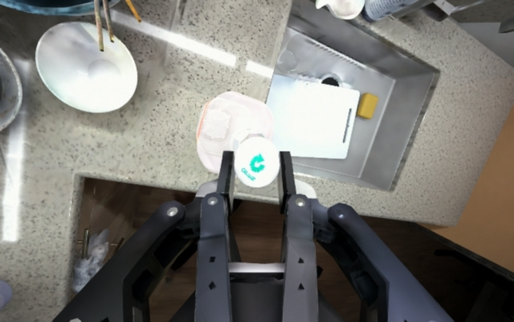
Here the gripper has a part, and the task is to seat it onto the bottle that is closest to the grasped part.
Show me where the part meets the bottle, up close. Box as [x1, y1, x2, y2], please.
[200, 120, 300, 220]
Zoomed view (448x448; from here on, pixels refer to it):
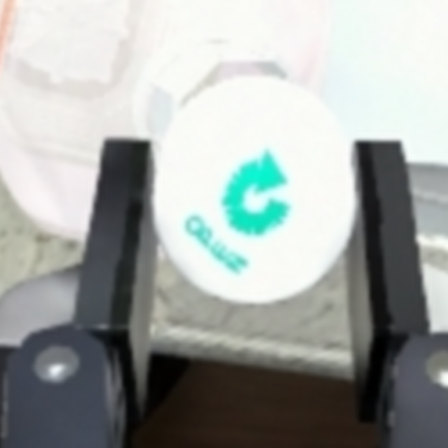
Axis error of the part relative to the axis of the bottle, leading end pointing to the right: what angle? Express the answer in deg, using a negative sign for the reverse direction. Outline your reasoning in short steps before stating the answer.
Leading end at [255, 173]
20 mm back along its center line: [256, 203]
If it were straight, that would be at [294, 203]
The difference has a component of 36.4 px to the left
At about 6.39 px/mm, that's 36.4 / 6.39 = 5.7 mm
Its tail end leans asin(5.7 / 20) = 17° that way, so its leading end points to the right
Answer: 17
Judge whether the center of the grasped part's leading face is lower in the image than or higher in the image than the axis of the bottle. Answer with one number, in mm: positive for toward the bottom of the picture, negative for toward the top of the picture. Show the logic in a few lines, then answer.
Leading end at [255, 173], bottle at [244, 126]
Gap along the axis ≈ 7.8 mm
Pushed straight on, it lands at [242, 163]
Its miss has a component of 37.0 px toward the bottom of the picture
Scale that way ≈ 5.54 px/mm
Offset = 37.0 / 5.54 = 6.7 mm
Answer: 6.7
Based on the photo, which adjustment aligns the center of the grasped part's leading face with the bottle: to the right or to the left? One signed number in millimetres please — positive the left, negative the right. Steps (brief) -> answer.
Leading end at [255, 173], bottle at [244, 126]
Gap along the axis ≈ 7.8 mm
Pushed straight on, it lands at [242, 163]
Its miss has a component of 2.7 px to the left
Scale that way ≈ 5.39 px/mm
Offset = 2.7 / 5.39 = 0.5 mm
Answer: -0.5
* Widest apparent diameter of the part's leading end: 191 px
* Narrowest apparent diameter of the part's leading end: 188 px
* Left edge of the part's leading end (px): [158, 174]
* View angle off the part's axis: 13°
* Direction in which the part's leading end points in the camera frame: [-0.01, -0.24, 0.97]
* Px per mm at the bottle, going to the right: 5.4
